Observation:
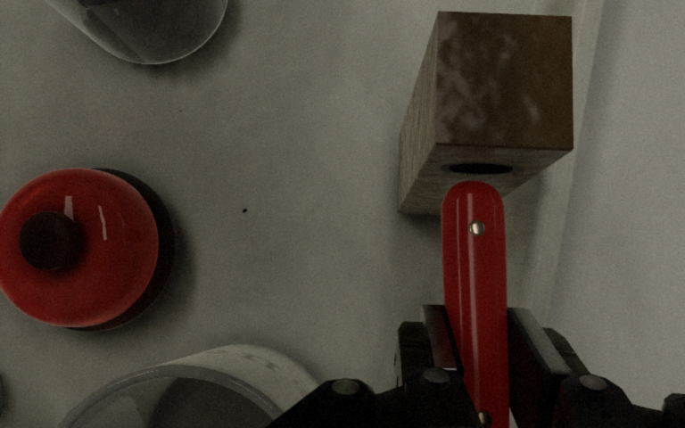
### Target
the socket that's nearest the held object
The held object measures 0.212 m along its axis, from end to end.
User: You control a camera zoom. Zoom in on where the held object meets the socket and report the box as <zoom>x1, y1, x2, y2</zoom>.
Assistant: <zoom>320, 130, 590, 400</zoom>
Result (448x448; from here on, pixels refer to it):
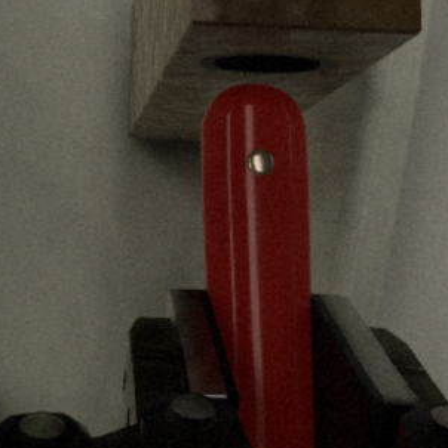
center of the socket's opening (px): (266, 64)
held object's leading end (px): (251, 85)
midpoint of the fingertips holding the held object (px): (249, 350)
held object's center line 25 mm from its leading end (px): (256, 225)
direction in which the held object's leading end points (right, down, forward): [0.04, -0.95, 0.31]
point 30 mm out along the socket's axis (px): (264, 233)
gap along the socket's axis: 4.6 mm
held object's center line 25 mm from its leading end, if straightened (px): (249, 229)
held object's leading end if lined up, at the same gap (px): (266, 89)
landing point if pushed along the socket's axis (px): (252, 59)
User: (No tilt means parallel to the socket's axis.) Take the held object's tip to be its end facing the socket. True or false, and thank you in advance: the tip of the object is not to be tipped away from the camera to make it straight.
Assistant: True
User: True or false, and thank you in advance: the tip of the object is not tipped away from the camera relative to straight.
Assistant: False
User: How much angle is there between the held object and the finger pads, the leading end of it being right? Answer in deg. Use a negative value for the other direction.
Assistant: 0
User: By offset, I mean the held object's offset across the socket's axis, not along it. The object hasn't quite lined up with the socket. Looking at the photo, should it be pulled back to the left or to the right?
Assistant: It should be pulled back to the right.
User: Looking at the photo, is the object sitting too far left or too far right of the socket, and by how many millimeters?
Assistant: Too far left, 2.5 mm
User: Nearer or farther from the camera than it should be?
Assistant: nearer
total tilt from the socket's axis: 10°
